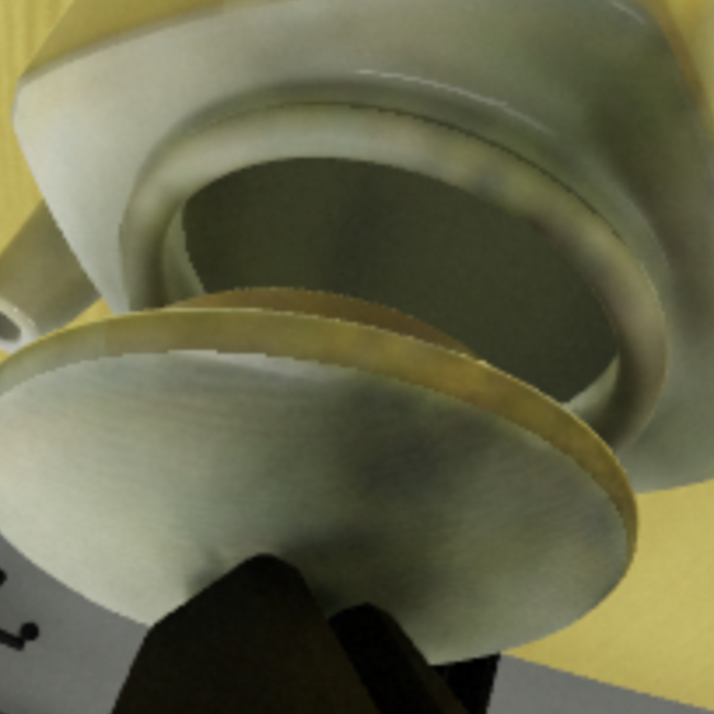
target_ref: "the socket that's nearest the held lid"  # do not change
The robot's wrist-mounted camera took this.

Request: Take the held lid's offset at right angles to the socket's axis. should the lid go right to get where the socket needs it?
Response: yes
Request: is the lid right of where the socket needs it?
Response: no
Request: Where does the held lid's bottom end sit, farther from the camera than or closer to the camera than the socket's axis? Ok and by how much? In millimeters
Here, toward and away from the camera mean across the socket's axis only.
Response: Farther, 7.6 mm
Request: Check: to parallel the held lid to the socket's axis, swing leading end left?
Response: No
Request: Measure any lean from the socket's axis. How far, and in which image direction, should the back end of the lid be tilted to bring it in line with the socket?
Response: 9° to the left
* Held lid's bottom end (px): (310, 420)
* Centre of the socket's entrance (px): (374, 351)
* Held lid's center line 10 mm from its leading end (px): (293, 521)
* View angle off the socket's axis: 53 degrees
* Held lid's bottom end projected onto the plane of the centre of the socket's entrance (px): (322, 387)
